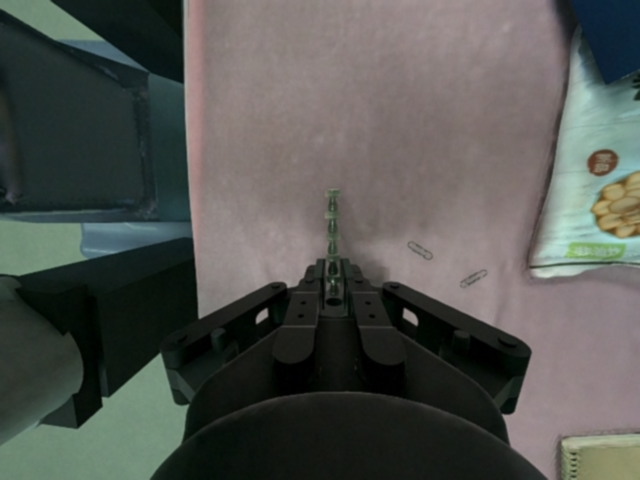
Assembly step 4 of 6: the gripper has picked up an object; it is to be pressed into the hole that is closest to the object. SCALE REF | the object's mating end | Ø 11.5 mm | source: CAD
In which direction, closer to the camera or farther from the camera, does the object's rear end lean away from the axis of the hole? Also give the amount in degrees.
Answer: farther, 7°
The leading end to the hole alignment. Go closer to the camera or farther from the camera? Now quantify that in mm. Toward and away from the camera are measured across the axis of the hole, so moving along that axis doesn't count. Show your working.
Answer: Leading end at (334, 295), hole at (334, 301)
Gap along the axis ≈ 3.1 mm
Pushed straight in, it lands at (334, 299)
Its miss has a component of 2.3 px farther from the camera
Scale that way ≈ 0.61 px/mm
Offset = 2.3 / 0.61 = 3.8 mm
So: closer, 3.8 mm
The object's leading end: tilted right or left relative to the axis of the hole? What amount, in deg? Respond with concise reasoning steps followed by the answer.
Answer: Leading end at (334, 295)
50 mm back along its center line: (333, 231)
If it were straight, that would be at (333, 232)
The difference has a component of 0.3 px left
At about 1.34 px/mm, that's 0.3 / 1.34 = 0.2 mm
Its rear end leans asin(0.2 / 50) = 0° that way
So: 0°
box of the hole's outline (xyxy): [325, 297, 342, 306]
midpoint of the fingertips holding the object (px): (333, 273)
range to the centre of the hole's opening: 16.4 cm
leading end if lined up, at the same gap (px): (334, 297)
